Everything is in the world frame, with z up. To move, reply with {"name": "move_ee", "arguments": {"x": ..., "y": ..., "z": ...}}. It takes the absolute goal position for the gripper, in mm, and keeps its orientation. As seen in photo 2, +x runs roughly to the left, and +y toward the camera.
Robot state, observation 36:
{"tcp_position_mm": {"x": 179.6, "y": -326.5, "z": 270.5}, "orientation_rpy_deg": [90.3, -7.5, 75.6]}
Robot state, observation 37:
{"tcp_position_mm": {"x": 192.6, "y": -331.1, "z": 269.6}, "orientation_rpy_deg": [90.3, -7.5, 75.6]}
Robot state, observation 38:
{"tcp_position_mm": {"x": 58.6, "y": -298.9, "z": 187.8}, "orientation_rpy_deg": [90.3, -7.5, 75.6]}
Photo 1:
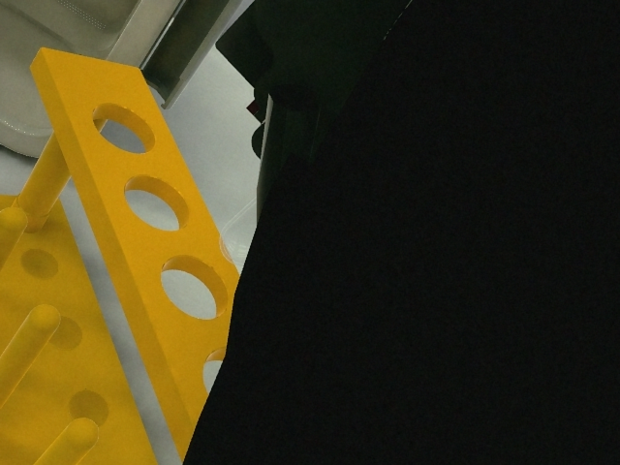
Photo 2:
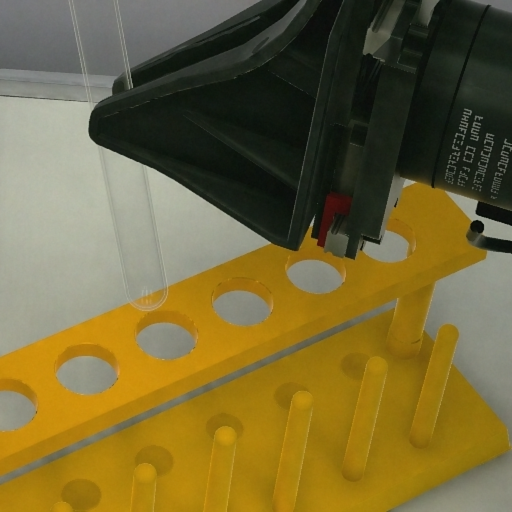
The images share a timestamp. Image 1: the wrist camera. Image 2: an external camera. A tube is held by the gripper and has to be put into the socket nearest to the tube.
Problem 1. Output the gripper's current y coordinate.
-298.9 mm
